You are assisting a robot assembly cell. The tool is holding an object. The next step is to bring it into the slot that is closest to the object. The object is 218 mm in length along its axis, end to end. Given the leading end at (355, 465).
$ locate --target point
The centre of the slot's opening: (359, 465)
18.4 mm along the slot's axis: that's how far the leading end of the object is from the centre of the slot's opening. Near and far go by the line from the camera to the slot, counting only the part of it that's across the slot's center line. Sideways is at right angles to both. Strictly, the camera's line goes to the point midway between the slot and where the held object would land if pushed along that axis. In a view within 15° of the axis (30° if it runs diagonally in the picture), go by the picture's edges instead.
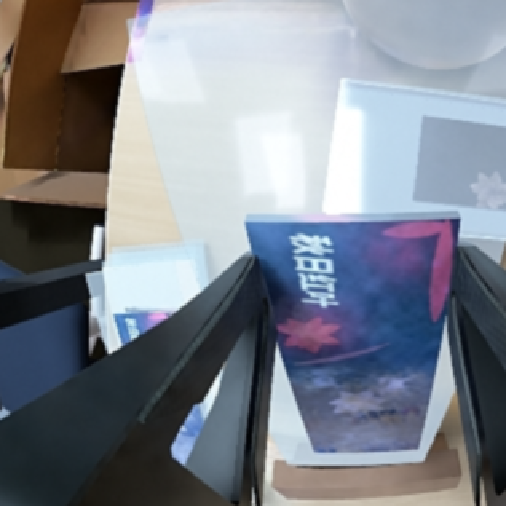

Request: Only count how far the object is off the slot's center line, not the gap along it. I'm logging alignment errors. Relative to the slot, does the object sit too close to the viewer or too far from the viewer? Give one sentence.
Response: It sits too close to the viewer.

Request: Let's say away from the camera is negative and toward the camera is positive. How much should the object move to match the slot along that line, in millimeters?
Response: -5 mm

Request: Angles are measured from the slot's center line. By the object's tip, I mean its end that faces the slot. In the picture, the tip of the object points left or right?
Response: left

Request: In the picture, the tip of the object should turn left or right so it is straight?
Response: right
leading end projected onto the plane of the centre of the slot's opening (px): (359, 474)
